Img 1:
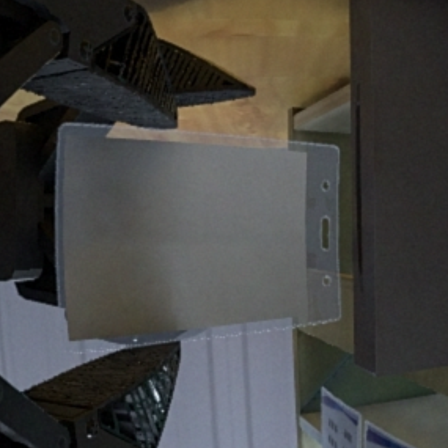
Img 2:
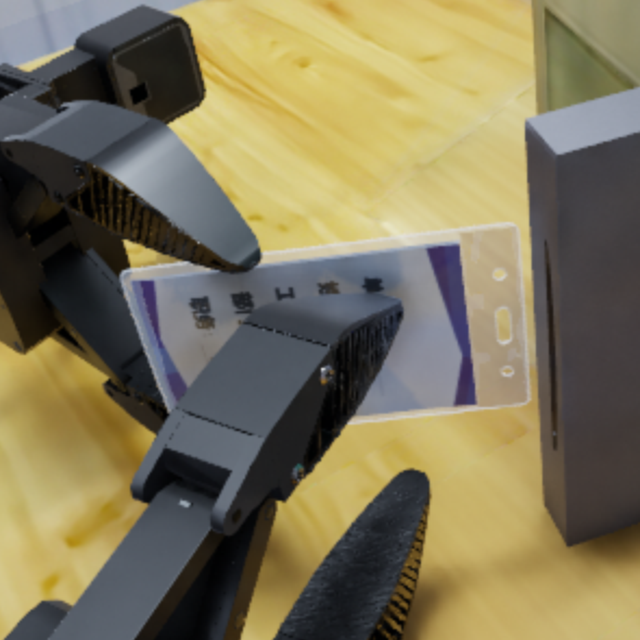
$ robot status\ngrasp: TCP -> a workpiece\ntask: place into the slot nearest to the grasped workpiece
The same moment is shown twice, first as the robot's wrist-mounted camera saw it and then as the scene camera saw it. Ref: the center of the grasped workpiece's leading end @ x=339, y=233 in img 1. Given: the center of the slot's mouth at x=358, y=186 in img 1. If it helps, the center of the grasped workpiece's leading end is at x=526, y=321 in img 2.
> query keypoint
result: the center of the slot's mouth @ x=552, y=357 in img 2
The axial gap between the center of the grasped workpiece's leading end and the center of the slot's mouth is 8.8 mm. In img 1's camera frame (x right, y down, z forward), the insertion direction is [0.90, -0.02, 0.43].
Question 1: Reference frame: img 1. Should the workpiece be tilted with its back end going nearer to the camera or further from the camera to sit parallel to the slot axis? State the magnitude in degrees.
further, 16°
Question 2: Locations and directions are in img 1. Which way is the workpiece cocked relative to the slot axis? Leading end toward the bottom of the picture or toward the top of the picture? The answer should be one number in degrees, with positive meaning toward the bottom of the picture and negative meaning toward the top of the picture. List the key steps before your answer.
Leading end at x=339, y=233
50 mm back along its center line: x=236, y=235
If it were straight, that would be at x=223, y=235
The difference has a component of 1.7 px toward the top of the picture
At about 2.6 px/mm, that's 1.7 / 2.6 = 0.7 mm
Its back end leans asin(0.7 / 50) = 1° that way, so its leading end points toward the bottom of the picture
So: 1
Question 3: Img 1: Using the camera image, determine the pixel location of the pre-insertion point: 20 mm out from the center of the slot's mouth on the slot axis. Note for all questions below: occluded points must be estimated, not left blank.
x=315, y=186
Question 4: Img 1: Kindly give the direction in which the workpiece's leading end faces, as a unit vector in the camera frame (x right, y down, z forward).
[0.75, -0.02, 0.66]
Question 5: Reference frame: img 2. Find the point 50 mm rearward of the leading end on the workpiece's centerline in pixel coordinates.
x=364, y=339
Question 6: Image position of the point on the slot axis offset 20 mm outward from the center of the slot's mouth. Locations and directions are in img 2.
x=494, y=375
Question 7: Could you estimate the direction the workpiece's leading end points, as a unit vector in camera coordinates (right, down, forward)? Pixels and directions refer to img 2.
[0.99, -0.12, -0.07]
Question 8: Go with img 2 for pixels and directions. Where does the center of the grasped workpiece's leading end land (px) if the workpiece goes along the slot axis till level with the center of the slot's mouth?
x=552, y=313
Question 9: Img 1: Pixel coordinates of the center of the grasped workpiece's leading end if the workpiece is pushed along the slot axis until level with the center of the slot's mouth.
x=357, y=232
